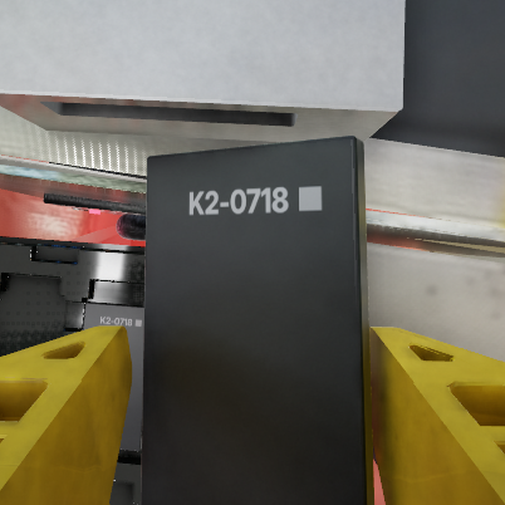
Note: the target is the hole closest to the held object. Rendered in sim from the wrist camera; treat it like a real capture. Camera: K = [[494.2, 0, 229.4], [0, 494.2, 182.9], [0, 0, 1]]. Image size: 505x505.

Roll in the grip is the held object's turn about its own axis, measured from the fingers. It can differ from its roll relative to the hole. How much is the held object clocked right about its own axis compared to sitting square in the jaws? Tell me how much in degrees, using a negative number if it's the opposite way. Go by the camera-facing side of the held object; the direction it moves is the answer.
-28

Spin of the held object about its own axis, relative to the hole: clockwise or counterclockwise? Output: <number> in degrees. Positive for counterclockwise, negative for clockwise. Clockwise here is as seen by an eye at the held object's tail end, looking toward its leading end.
27

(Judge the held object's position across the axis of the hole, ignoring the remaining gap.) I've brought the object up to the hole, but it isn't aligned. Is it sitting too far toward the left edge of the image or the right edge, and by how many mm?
The right edge, 15.0 mm

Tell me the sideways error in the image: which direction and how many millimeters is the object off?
Right, 15.0 mm

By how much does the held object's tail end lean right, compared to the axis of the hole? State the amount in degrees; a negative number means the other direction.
3

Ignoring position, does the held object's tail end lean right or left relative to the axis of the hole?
right

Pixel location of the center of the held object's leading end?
[245, 148]

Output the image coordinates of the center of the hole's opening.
[171, 114]

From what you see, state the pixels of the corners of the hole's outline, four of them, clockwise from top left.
[37, 101], [298, 113], [293, 126], [59, 115]

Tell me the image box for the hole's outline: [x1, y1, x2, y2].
[37, 101, 298, 126]

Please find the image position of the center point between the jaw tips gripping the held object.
[246, 349]

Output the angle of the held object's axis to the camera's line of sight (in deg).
80°

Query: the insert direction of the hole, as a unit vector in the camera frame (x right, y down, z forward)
[0.06, -0.99, 0.11]

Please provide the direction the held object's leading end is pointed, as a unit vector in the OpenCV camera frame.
[0.00, -0.99, 0.11]

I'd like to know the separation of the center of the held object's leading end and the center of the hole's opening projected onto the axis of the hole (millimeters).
5.9 mm

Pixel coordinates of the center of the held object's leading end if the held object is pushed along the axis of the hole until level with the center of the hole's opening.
[247, 118]

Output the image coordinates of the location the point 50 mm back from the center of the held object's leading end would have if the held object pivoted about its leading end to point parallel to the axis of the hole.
[230, 417]
